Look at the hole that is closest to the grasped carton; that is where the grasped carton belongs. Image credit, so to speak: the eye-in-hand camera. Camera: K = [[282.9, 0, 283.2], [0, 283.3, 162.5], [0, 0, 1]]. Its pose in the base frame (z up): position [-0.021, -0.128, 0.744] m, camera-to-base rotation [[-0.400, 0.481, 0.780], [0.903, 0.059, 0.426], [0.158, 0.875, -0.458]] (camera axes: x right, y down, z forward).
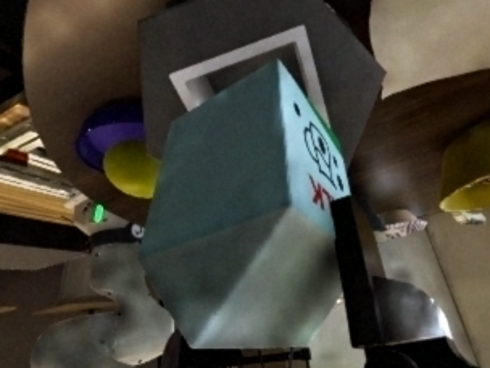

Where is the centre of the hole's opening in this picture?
x=259, y=115
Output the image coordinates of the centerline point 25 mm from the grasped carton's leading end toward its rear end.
x=261, y=181
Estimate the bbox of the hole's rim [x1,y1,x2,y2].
[182, 40, 325, 173]
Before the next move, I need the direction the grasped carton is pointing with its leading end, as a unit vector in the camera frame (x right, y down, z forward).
[-0.06, -0.81, 0.59]
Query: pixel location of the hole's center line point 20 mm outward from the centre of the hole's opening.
x=260, y=135
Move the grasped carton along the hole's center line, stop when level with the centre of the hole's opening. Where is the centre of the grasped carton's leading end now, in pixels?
x=260, y=113
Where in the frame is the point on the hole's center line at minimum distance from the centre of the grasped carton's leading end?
x=260, y=132
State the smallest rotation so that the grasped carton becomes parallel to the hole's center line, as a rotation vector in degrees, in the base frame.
[7, -19, -2]
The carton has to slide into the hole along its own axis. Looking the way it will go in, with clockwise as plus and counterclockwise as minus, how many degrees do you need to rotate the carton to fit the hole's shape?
+14.9°
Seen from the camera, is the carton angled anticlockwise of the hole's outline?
Yes
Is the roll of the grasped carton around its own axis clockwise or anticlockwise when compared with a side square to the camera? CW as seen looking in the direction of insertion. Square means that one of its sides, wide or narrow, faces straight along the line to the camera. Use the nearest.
Anticlockwise
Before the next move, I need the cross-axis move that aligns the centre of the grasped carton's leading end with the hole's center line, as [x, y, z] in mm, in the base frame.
[0.8, 0.0, 0.4]
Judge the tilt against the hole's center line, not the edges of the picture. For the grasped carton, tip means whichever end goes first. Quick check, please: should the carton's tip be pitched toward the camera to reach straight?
No
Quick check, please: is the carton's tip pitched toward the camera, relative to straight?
Yes
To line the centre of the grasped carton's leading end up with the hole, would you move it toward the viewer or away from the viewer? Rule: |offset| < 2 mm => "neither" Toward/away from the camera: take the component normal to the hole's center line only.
neither
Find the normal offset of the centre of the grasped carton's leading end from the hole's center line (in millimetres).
1
